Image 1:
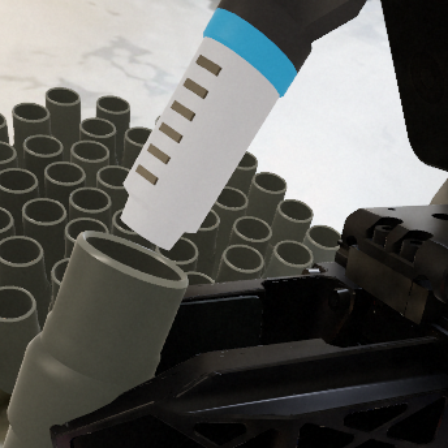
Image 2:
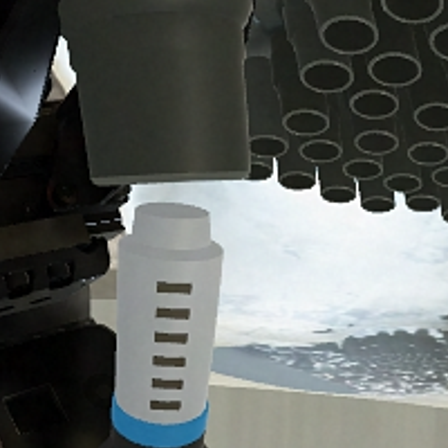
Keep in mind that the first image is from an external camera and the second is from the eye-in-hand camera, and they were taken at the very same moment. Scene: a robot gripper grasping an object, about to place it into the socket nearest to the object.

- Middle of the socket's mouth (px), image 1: [135, 256]
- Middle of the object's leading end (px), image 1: [145, 233]
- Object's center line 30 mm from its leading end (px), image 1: [242, 68]
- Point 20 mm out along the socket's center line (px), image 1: [178, 142]
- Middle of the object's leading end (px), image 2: [172, 210]
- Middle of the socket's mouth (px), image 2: [171, 179]
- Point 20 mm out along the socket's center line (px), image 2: [181, 320]
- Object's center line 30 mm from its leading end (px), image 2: [160, 398]
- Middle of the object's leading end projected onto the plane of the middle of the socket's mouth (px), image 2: [169, 179]
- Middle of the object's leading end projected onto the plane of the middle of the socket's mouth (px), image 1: [137, 256]
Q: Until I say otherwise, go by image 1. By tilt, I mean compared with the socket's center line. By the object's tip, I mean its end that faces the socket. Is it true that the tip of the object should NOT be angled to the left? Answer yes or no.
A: yes
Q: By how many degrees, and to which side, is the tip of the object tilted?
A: 9.9° to the left
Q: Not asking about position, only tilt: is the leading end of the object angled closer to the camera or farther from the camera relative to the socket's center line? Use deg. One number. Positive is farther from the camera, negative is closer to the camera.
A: -2.3
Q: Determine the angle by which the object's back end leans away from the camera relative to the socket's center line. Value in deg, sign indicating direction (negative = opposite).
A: 2.3
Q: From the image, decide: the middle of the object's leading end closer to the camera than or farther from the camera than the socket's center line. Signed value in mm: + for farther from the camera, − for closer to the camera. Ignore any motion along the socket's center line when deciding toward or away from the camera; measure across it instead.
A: 0
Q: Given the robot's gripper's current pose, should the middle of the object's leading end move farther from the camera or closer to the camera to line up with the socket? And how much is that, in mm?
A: 0 mm
